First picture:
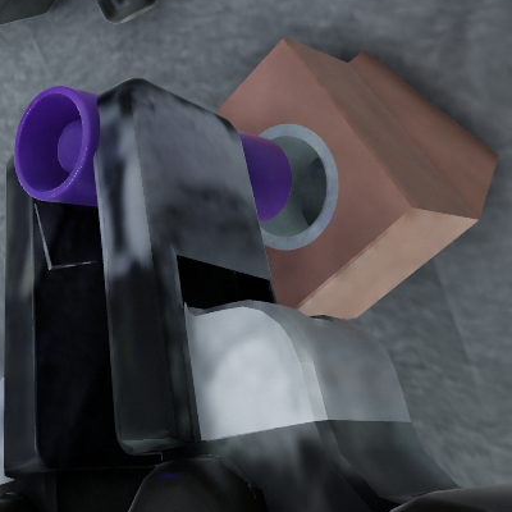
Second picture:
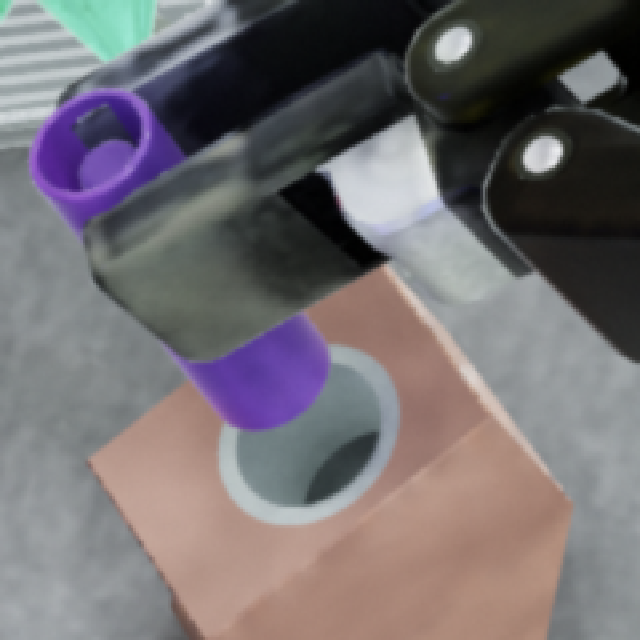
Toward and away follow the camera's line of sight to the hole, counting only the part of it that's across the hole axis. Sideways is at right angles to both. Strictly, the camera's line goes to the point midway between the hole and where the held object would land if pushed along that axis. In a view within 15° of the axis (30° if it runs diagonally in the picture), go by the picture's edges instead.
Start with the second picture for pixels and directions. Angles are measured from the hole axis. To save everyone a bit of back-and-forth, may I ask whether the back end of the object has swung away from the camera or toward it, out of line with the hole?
Away
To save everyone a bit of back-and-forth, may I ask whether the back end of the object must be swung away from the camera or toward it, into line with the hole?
Toward
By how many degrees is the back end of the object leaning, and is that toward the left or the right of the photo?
4.4°, toward the right.
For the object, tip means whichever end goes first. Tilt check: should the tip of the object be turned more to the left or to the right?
right
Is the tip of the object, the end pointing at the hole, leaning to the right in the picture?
No
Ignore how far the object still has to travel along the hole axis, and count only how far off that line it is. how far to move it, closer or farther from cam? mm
closer, 1.2 mm
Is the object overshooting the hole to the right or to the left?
right
